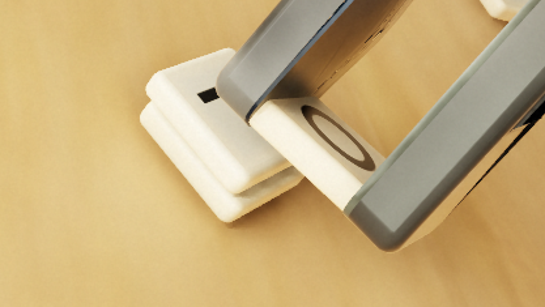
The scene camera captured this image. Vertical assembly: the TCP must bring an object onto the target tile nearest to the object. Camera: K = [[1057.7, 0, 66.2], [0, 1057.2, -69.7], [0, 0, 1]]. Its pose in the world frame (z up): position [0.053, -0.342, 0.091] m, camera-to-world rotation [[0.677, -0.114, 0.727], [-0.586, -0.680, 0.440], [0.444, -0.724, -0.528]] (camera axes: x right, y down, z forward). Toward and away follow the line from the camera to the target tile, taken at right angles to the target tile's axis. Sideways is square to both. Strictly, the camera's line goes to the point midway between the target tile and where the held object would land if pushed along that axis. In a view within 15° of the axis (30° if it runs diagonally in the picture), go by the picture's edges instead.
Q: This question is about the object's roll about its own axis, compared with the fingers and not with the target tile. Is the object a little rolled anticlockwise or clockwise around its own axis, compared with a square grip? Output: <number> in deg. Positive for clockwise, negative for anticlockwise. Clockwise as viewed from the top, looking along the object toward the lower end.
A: -7.6

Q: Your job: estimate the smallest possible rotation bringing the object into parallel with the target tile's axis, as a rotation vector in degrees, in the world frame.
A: [4, -17, 0]

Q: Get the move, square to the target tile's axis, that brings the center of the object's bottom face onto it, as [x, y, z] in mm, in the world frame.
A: [0.2, 12.4, 0.0]

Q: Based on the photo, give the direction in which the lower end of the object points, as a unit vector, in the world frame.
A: [-0.28, -0.07, -0.96]

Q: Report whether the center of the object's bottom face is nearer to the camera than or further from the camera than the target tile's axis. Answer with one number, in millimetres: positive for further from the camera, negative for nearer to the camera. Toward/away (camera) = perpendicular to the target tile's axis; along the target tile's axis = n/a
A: -3

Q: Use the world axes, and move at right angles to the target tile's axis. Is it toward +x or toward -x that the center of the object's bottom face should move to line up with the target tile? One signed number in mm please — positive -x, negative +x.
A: 0

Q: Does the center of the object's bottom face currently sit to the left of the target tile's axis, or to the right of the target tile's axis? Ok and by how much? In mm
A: right, 12 mm

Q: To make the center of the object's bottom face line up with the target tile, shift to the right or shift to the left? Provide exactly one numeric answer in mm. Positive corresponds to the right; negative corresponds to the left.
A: -12

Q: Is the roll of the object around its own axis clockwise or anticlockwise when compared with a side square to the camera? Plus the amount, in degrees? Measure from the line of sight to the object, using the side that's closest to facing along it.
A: clockwise, 3.5°

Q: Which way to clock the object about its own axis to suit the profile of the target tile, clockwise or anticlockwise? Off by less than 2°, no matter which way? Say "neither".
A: clockwise

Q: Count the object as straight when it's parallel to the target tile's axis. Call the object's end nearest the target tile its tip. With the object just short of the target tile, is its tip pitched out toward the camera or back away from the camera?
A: Out toward the camera

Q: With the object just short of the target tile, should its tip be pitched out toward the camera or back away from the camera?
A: Back away from the camera
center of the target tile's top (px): (239, 106)
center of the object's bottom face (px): (317, 161)
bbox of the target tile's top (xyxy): [153, 42, 323, 181]
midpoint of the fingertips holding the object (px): (320, 157)
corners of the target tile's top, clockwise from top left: (153, 69), (233, 42), (323, 142), (247, 181)
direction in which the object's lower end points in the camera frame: [-0.57, 0.78, 0.27]
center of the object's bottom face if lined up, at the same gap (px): (254, 88)
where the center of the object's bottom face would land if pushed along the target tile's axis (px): (301, 178)
